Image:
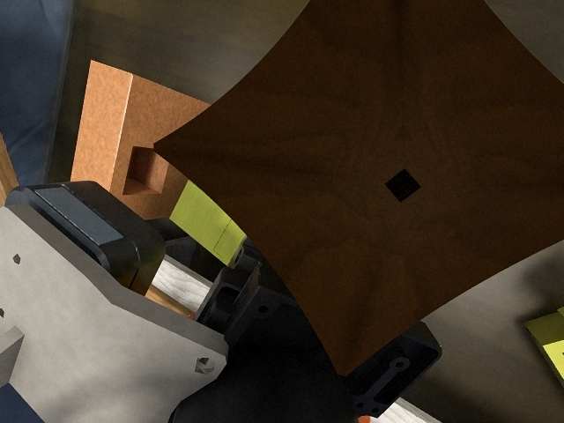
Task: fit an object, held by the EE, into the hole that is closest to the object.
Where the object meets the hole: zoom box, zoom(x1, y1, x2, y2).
zoom(70, 60, 290, 280)
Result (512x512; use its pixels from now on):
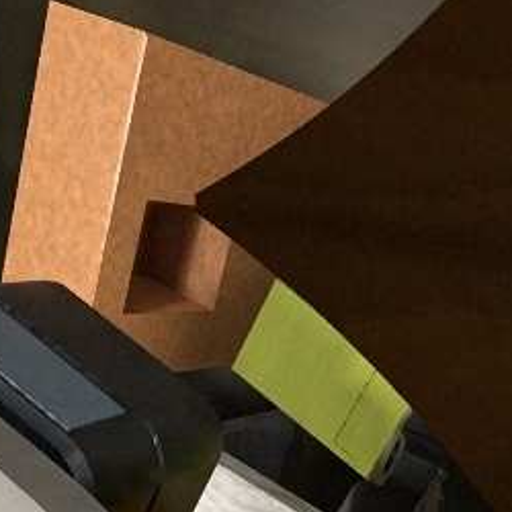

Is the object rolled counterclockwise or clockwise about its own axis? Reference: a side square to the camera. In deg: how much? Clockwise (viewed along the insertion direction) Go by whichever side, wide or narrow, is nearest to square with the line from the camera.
counterclockwise, 27°

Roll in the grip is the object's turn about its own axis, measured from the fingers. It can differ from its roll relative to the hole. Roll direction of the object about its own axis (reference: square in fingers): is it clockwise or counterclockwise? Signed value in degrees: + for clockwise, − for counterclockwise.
1

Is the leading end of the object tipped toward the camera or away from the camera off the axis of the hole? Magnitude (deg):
toward, 8°

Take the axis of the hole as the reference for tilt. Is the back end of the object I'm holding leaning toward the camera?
No.

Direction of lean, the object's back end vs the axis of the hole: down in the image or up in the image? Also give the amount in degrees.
down, 11°

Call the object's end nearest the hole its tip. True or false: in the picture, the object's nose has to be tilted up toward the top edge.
False

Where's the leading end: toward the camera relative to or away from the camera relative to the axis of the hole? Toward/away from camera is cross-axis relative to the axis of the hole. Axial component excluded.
away

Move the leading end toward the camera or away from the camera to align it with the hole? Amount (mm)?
toward, 18 mm

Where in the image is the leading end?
[286, 320]

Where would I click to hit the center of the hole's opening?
[183, 260]

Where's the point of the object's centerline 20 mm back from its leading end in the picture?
[337, 359]

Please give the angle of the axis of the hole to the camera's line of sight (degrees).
46°

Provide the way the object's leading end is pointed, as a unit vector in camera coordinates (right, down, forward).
[-0.79, -0.58, 0.21]

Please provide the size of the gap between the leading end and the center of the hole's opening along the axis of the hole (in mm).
26 mm

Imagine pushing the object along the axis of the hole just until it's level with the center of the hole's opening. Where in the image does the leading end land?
[221, 288]

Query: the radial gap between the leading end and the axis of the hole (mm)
19 mm

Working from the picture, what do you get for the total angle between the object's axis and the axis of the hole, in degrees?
14°
